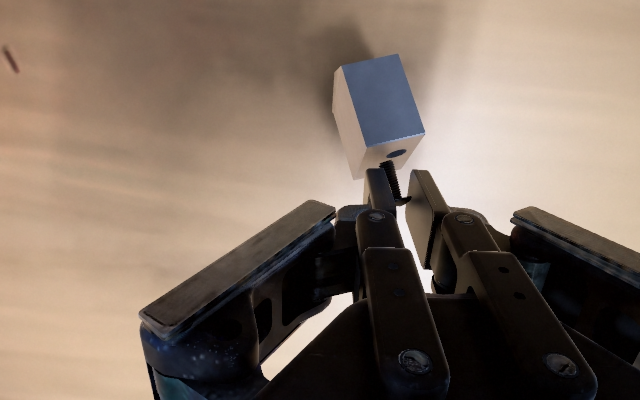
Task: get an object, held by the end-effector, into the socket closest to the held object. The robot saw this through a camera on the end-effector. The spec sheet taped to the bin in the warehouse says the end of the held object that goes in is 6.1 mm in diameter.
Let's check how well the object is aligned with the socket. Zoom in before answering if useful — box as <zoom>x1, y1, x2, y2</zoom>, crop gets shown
<zoom>320, 140, 420, 240</zoom>
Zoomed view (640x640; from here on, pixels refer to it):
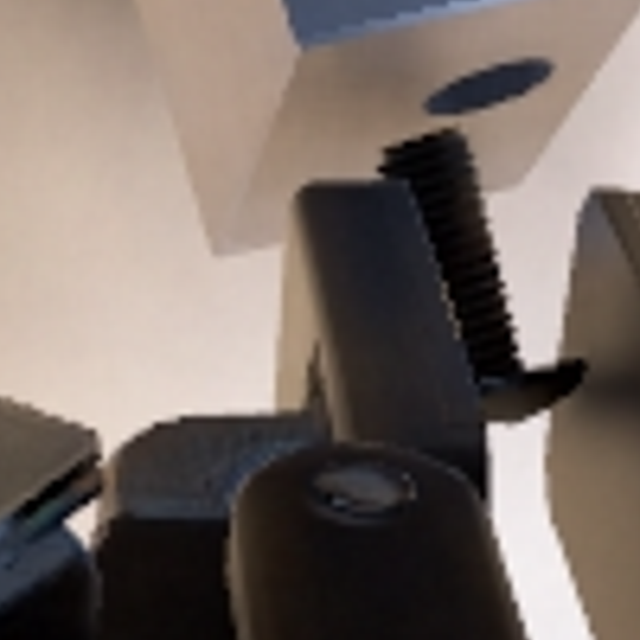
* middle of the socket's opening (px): (488, 88)
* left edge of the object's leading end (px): (369, 148)
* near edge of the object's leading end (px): (416, 133)
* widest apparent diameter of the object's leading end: 101 px
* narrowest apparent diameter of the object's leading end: 6 px
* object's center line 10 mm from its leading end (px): (456, 294)
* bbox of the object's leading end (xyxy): [369, 123, 467, 148]
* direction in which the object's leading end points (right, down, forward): [-0.23, -0.97, 0.01]
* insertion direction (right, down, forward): [-0.26, -0.94, 0.23]
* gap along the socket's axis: 3.1 mm
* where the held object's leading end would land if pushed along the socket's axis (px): (404, 89)

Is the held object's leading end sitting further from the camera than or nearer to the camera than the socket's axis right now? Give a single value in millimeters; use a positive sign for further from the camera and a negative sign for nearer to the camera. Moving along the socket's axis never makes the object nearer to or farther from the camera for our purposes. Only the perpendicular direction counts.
-5.4

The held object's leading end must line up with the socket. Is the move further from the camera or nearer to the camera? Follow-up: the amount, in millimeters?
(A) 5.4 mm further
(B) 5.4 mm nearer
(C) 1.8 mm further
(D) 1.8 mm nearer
A

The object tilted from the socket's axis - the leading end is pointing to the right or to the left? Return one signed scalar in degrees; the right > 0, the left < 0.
4.2

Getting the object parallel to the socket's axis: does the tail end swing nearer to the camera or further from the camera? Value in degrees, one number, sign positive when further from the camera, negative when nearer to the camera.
-12.3

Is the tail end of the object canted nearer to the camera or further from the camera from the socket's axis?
further
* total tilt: 13.0°
